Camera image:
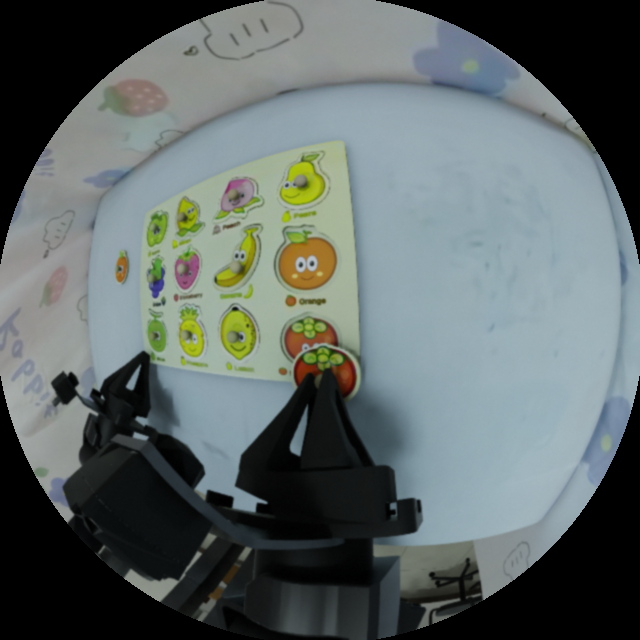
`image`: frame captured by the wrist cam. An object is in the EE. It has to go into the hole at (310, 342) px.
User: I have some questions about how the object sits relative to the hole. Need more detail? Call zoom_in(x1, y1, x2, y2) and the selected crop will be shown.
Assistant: zoom_in(250, 260, 440, 450)
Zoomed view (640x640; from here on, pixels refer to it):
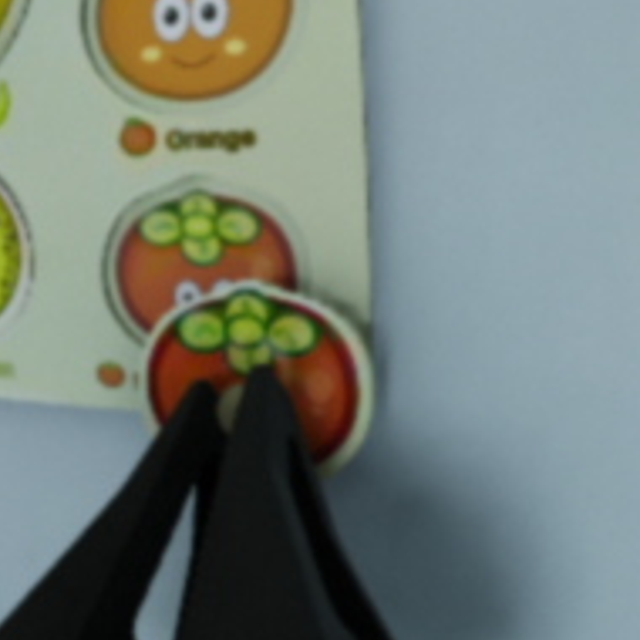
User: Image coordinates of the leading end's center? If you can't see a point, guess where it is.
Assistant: [253, 387]
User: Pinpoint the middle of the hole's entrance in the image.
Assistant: [202, 276]
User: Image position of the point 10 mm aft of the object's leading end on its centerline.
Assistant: [238, 397]
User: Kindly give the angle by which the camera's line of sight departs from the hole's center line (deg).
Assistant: 20
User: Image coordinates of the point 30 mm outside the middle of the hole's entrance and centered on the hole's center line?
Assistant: [160, 301]
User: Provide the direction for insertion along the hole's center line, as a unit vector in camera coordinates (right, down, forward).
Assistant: [0.26, -0.08, 0.96]
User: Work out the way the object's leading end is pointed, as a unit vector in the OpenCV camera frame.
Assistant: [0.33, 0.03, 0.94]
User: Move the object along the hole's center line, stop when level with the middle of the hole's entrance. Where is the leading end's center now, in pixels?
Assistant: [273, 360]
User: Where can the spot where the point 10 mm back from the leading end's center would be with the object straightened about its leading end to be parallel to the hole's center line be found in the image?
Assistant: [242, 402]
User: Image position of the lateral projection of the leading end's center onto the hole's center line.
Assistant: [174, 293]
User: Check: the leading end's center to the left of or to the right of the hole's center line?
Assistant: right
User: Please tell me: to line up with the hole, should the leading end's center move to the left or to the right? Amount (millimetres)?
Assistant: 18.2 mm left
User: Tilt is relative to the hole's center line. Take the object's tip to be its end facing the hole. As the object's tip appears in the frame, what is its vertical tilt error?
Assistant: Tip tilted down
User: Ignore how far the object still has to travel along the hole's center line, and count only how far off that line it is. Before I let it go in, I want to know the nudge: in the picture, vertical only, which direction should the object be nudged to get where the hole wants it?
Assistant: Up
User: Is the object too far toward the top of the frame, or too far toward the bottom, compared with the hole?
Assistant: Too far toward the bottom
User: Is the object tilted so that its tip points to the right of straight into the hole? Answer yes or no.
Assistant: yes
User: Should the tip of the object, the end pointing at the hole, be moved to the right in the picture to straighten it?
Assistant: No
